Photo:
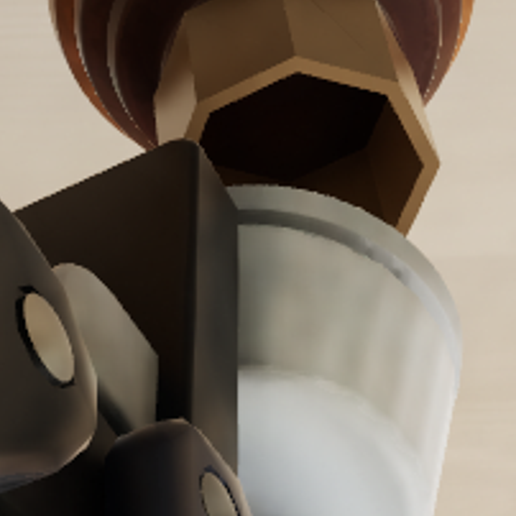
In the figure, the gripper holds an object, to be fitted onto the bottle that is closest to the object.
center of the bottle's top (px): [301, 177]
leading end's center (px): [273, 333]
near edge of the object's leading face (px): [243, 181]
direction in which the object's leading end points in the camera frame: [0.17, -0.65, 0.74]
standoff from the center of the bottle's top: 22.4 mm
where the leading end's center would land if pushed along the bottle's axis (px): [248, 181]
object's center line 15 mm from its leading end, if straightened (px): [293, 456]
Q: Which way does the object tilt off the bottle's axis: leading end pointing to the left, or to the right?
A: right
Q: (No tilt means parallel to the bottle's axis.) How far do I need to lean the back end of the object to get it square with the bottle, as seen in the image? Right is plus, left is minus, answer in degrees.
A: 14°
